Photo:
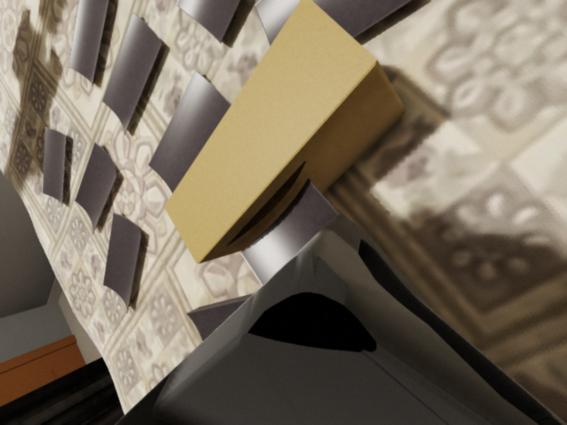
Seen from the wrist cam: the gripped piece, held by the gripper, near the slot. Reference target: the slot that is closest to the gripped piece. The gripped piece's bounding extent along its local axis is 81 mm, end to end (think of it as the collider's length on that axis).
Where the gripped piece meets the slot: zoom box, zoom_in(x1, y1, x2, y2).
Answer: zoom_in(200, 130, 370, 300)
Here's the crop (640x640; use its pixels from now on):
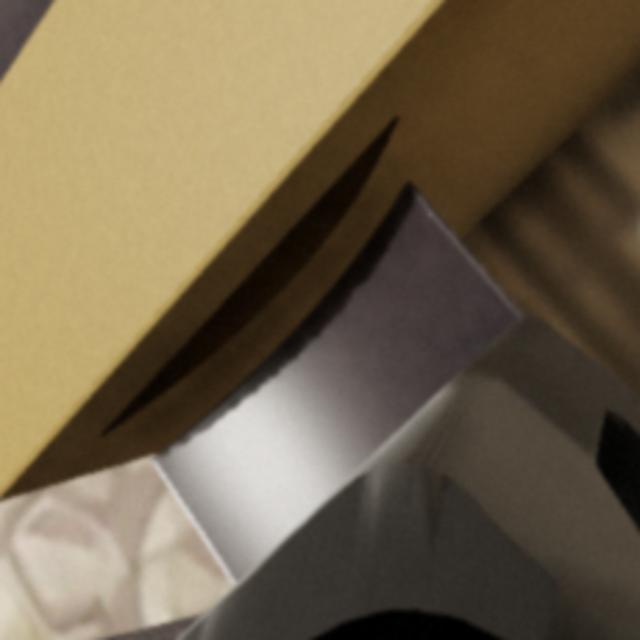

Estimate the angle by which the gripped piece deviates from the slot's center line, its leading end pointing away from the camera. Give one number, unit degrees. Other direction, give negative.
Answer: 2

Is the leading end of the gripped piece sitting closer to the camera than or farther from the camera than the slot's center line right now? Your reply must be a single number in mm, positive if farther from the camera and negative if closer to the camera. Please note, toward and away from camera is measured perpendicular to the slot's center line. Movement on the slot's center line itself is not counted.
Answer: 6

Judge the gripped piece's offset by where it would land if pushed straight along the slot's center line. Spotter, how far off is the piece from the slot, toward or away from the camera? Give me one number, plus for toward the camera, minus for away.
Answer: -6 mm

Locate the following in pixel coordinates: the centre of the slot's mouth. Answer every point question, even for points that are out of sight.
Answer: (257, 292)

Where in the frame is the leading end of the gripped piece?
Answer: (281, 331)

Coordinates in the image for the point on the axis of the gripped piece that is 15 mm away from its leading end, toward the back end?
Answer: (359, 434)

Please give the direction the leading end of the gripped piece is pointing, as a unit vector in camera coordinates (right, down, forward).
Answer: [-0.58, -0.75, 0.32]

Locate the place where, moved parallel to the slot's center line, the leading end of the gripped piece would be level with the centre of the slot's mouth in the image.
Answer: (265, 308)
